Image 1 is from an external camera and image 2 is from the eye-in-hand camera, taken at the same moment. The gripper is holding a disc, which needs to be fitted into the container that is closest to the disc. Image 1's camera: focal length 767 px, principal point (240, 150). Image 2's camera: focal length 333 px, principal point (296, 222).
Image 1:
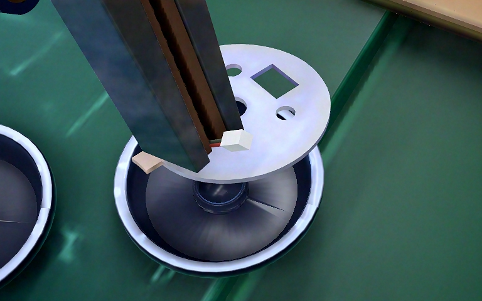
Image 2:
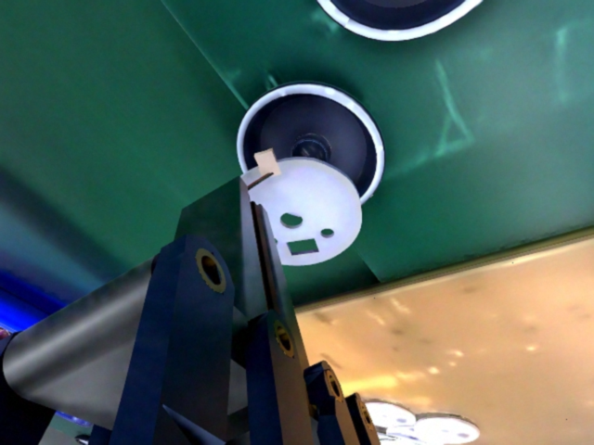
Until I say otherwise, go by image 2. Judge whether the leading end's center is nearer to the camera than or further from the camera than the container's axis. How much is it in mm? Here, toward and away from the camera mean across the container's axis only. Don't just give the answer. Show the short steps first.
Image 2: leading end at (289, 214), container at (307, 161)
Image 1: leading end at (226, 115), container at (217, 175)
Let g be the gap along the axis, d the offset away from image 2's camera, and s the offset to the right in image 2
s ≈ 0.8 mm
In image 2 it looks 21.4 mm out along the axis: 0.53 g + 0.85 d = 21.4
In image 1 it looks 6.1 mm across the axis (right is positive): 0.99 d + 0.1 s = 6.1
Solving: g = 30.6 mm, d = 6.1 mm
Answer: further, 6.1 mm
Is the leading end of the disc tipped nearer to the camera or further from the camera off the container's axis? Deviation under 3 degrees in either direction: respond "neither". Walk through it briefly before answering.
Leading end at (289, 214)
20 mm back along its center line: (283, 254)
If it were straight, that would be at (275, 250)
The difference has a component of 1.0 px further from the camera
At about 1.95 px/mm, that's 1.0 / 1.95 = 0.5 mm
Its rear end leans asin(0.5 / 20) = 1° that way, so its leading end points nearer to the camera
Answer: neither
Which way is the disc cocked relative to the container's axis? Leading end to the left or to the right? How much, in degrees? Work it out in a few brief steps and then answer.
Leading end at (289, 214)
20 mm back along its center line: (283, 254)
If it were straight, that would be at (275, 250)
The difference has a component of 9.2 px to the right
At about 2.91 px/mm, that's 9.2 / 2.91 = 3.2 mm
Its rear end leans asin(3.2 / 20) = 9° that way, so its leading end points to the left
Answer: left, 9 degrees
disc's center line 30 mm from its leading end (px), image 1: (216, 34)
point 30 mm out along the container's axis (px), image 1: (206, 122)
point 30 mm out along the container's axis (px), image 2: (292, 201)
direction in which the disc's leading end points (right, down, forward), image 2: [0.08, -0.70, 0.71]
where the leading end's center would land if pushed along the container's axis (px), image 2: (305, 172)
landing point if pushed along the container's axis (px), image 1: (236, 170)
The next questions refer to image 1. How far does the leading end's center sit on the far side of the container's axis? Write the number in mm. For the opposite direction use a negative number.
0.3
